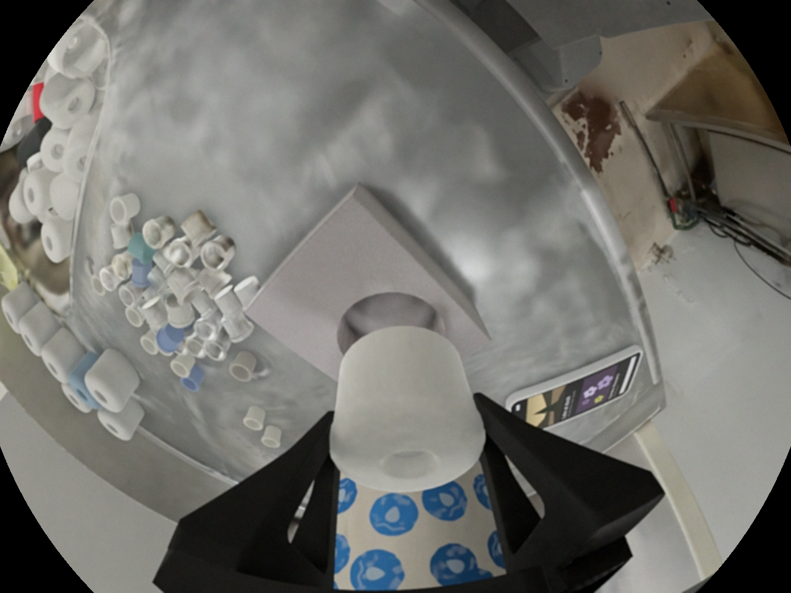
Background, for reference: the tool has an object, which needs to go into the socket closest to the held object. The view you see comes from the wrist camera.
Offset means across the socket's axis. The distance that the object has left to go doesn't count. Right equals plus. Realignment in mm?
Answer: -4.1 mm

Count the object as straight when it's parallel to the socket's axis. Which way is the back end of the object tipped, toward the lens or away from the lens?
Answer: Toward the lens
